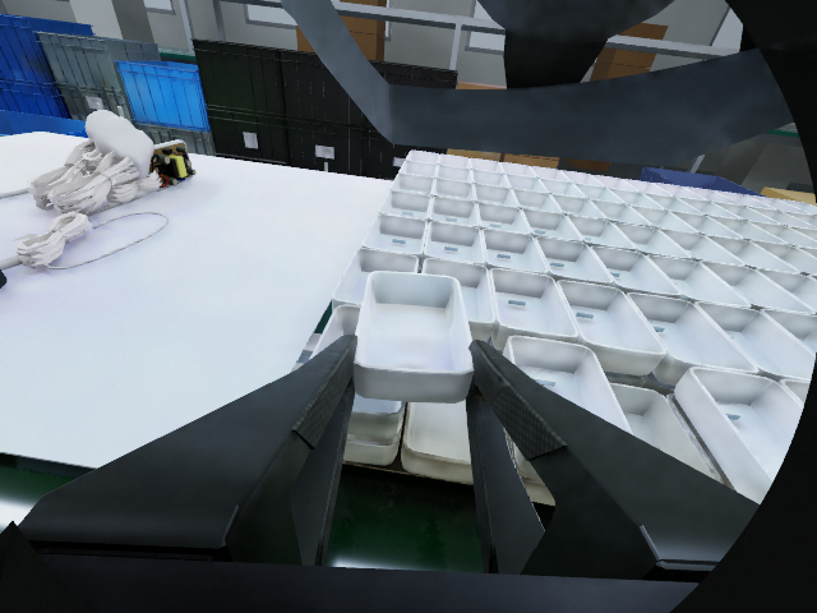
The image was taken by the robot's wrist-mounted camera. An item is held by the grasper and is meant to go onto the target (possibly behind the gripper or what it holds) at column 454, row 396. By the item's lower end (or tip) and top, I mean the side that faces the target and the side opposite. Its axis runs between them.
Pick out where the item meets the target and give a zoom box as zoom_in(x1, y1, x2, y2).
zoom_in(110, 200, 520, 610)
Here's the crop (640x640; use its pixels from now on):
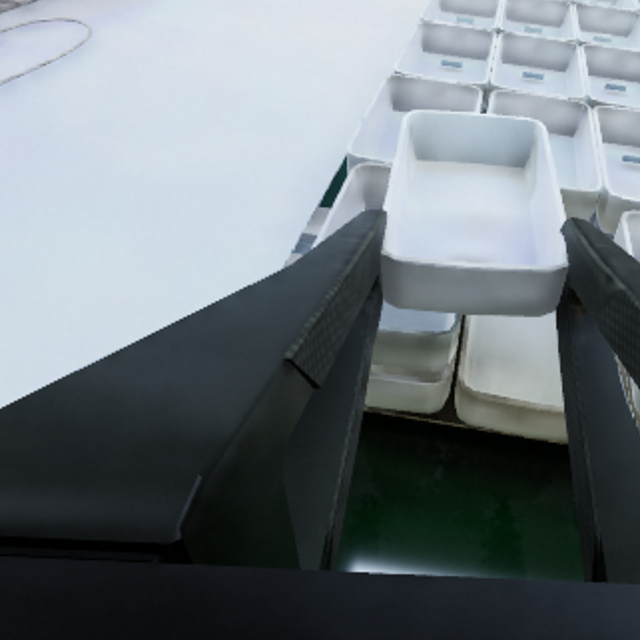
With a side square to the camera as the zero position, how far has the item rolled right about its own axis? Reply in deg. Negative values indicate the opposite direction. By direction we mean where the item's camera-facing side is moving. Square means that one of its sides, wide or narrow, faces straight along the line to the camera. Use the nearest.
4
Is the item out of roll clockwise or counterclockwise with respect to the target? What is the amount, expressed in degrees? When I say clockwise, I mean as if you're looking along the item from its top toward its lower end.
Counterclockwise, 6°
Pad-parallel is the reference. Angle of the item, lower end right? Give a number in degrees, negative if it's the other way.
0
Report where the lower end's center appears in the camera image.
(469, 231)
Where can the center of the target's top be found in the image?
(538, 306)
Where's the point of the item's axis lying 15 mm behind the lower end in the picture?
(474, 183)
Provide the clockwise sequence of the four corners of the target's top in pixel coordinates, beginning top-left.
(478, 223), (601, 242), (624, 423), (452, 395)
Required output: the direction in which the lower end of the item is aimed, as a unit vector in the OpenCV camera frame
[-0.08, 0.82, 0.57]
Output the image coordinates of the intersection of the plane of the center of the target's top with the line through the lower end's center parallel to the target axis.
(460, 291)
